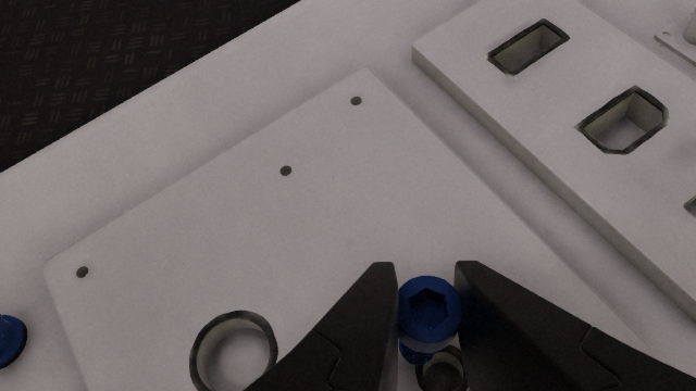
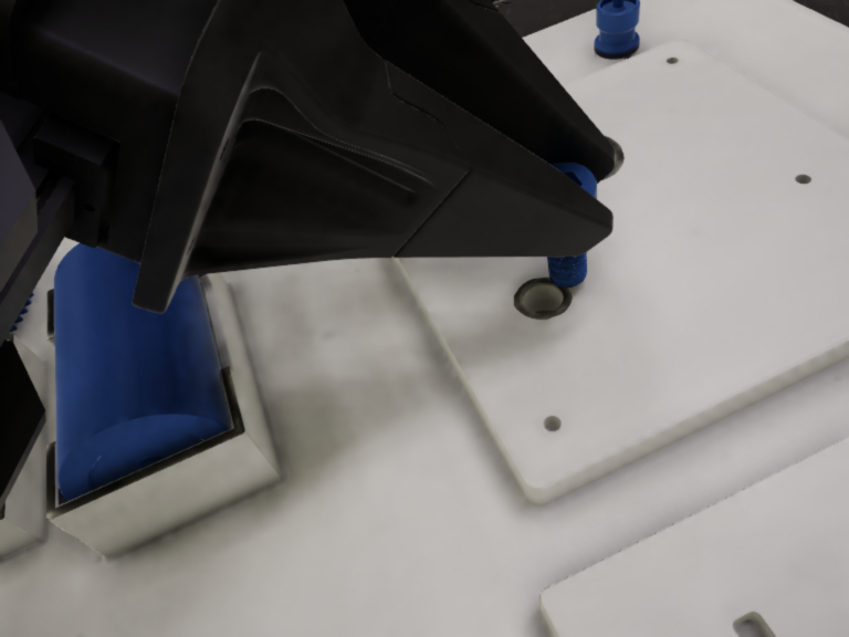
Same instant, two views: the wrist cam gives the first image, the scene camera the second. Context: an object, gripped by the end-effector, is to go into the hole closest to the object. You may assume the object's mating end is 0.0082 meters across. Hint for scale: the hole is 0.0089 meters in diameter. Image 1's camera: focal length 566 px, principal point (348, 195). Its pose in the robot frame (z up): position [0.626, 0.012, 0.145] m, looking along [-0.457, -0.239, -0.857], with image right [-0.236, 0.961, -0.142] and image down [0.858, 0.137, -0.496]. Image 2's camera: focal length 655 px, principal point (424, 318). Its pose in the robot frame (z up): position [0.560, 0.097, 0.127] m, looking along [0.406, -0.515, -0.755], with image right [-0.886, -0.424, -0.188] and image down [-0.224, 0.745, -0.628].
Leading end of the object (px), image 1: (416, 346)
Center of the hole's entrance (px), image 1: (442, 371)
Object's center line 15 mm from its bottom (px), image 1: (422, 327)
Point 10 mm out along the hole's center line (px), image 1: (443, 360)
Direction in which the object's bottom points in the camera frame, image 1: [0.03, 0.49, 0.87]
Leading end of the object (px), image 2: (568, 273)
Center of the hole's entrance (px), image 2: (542, 297)
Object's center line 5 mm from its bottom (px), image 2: (567, 259)
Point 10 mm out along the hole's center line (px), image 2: (540, 266)
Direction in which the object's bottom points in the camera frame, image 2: [0.22, 0.54, 0.81]
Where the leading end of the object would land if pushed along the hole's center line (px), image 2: (568, 280)
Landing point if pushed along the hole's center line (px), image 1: (417, 349)
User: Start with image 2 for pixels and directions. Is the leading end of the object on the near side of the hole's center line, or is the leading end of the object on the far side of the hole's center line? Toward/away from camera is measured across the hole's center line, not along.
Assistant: Far side
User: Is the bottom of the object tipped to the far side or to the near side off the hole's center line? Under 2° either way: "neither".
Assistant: Far side
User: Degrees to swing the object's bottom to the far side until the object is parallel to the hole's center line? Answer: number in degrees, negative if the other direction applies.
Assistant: -6
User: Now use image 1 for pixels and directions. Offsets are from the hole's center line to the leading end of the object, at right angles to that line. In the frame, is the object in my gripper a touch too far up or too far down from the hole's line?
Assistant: up
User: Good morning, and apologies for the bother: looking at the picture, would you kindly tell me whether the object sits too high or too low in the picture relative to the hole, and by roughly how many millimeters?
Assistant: Too high, by 5.2 mm
